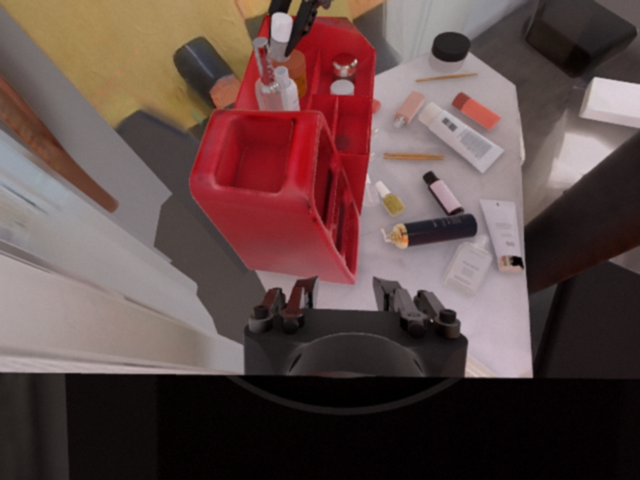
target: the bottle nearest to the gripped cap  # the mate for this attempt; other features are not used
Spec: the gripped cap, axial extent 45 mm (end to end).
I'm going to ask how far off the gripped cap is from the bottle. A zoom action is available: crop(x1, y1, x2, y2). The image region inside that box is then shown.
crop(240, 0, 340, 100)
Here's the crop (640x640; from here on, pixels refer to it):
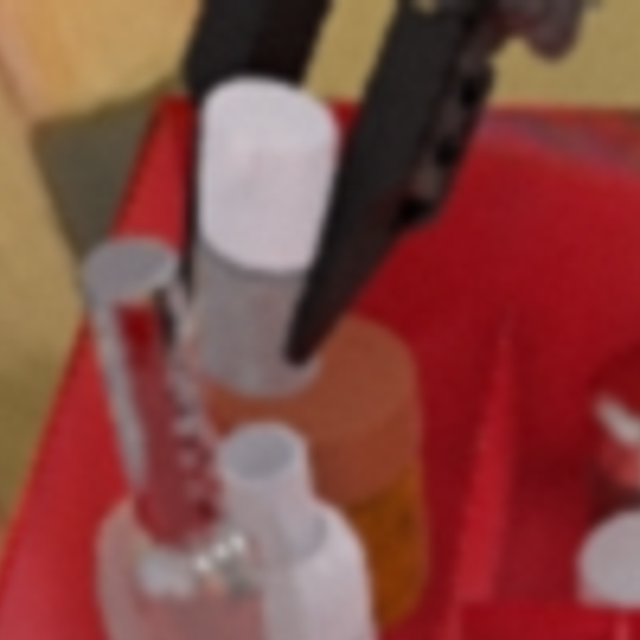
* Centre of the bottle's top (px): (258, 454)
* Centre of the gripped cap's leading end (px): (254, 363)
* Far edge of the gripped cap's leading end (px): (247, 327)
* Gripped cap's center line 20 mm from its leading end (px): (261, 257)
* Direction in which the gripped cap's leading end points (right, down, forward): [-0.18, 0.49, 0.85]
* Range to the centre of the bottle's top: 46.7 cm
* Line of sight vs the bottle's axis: 55.8°
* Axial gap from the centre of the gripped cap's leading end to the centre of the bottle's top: 21 mm
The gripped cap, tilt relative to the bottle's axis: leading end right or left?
Left
